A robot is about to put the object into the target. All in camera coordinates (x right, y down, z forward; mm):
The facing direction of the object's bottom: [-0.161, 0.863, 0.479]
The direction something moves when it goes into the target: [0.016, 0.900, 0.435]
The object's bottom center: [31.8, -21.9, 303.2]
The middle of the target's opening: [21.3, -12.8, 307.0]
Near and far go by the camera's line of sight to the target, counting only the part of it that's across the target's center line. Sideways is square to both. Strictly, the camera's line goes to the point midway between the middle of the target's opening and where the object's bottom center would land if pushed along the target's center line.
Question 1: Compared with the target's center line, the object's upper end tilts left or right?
right
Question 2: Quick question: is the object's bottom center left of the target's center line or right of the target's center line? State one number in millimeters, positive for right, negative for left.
+10.6
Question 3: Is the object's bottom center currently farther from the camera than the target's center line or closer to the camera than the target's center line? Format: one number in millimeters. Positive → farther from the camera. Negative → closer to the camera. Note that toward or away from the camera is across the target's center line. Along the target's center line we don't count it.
+1.5
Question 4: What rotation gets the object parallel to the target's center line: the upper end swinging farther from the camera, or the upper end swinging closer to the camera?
farther
